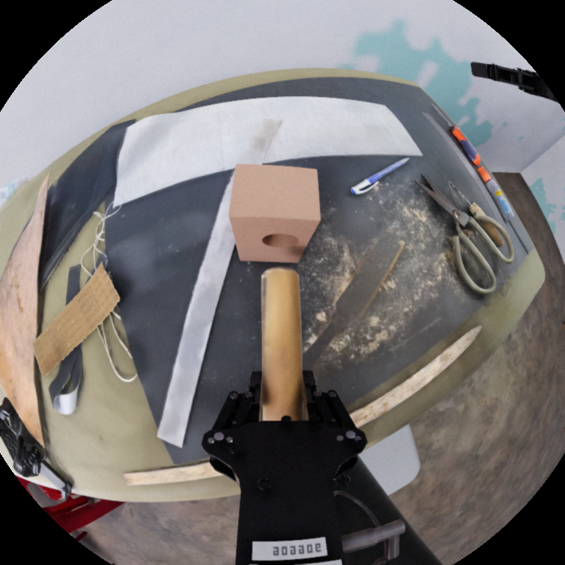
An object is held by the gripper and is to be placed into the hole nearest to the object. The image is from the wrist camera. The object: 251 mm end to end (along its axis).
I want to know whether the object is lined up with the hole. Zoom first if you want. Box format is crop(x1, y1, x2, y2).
crop(180, 190, 420, 430)
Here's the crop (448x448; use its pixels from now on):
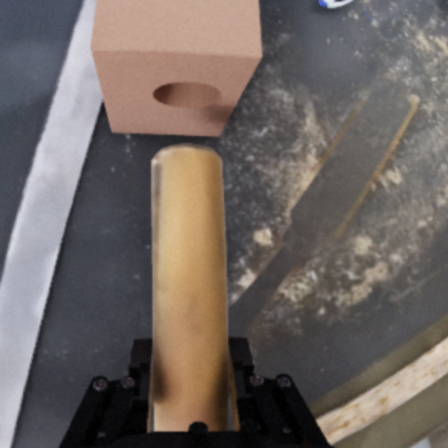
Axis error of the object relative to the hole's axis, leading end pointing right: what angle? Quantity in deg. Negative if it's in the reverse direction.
-1.5
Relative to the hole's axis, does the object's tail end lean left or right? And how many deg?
1.5 deg right
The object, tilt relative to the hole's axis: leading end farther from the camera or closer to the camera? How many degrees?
7.5 deg farther
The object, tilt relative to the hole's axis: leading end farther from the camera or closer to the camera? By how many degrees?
7.5 deg farther
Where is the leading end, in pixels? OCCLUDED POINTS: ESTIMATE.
x=186, y=153
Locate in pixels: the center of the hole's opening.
x=187, y=95
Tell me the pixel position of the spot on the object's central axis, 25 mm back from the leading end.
x=187, y=206
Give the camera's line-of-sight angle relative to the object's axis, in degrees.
67.6
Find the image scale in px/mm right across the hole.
2.1
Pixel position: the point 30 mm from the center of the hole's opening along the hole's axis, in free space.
x=186, y=156
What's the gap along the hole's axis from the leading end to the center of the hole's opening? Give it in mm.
29 mm
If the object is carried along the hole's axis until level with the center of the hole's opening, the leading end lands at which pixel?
x=187, y=95
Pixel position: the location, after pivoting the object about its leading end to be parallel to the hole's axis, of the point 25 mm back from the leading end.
x=185, y=208
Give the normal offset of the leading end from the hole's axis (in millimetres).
0
